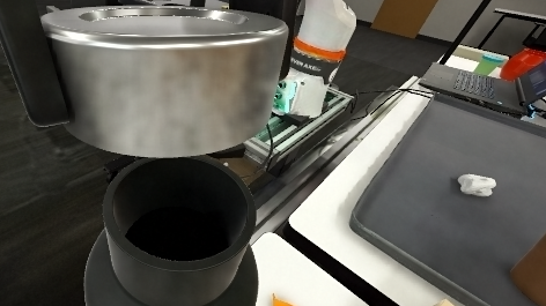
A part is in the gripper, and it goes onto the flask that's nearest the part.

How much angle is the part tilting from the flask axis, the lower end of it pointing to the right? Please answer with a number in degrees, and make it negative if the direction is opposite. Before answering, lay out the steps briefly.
Lower end at (168, 103)
20 mm back along its center line: (166, 24)
If it were straight, that would be at (172, 26)
The difference has a component of 6.6 px to the left
At about 4.25 px/mm, that's 6.6 / 4.25 = 1.6 mm
Its back end leans asin(1.6 / 20) = 5° that way, so its lower end points to the right
Final answer: 5
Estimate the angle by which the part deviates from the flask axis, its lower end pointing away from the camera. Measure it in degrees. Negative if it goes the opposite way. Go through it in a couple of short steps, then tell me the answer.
Lower end at (168, 103)
20 mm back along its center line: (166, 24)
If it were straight, that would be at (172, 26)
The difference has a component of 1.9 px further from the camera
At about 1.07 px/mm, that's 1.9 / 1.07 = 1.8 mm
Its back end leans asin(1.8 / 20) = 5° that way, so its lower end points nearer to the camera
Final answer: -5
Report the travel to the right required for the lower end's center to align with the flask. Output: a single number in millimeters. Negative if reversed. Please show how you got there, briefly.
Lower end at (168, 103), flask at (181, 198)
Gap along the axis ≈ 27.2 mm
Pushed straight on, it lands at (165, 172)
Its miss has a component of 17.9 px to the left
Scale that way ≈ 2.98 px/mm
Offset = 17.9 / 2.98 = 6.0 mm
Final answer: 6.0
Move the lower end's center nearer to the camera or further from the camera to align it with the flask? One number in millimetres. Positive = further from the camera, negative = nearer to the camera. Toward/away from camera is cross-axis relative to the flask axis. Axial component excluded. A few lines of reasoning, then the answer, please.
Lower end at (168, 103), flask at (181, 198)
Gap along the axis ≈ 27.2 mm
Pushed straight on, it lands at (165, 172)
Its miss has a component of 24.6 px further from the camera
Scale that way ≈ 2.13 px/mm
Offset = 24.6 / 2.13 = 11.5 mm
Final answer: -11.5
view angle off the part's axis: 68°
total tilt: 7°
